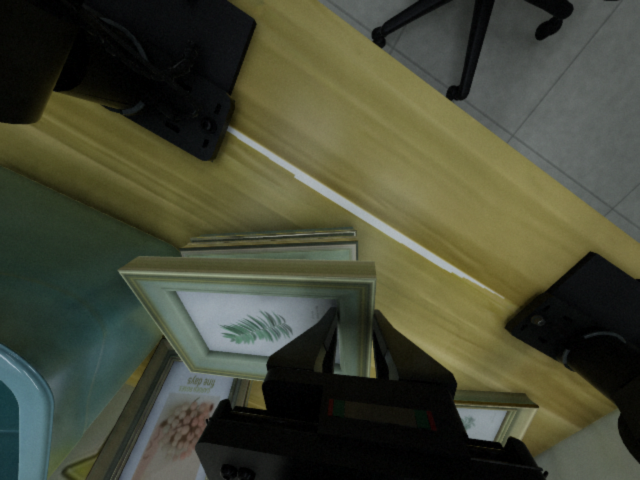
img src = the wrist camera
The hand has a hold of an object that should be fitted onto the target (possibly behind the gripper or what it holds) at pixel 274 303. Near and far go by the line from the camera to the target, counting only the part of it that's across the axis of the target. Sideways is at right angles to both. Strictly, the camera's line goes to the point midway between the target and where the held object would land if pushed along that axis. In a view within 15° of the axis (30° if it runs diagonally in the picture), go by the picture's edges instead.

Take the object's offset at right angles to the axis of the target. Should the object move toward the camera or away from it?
away

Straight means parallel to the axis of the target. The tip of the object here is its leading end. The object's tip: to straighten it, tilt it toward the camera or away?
Away, by 13°.
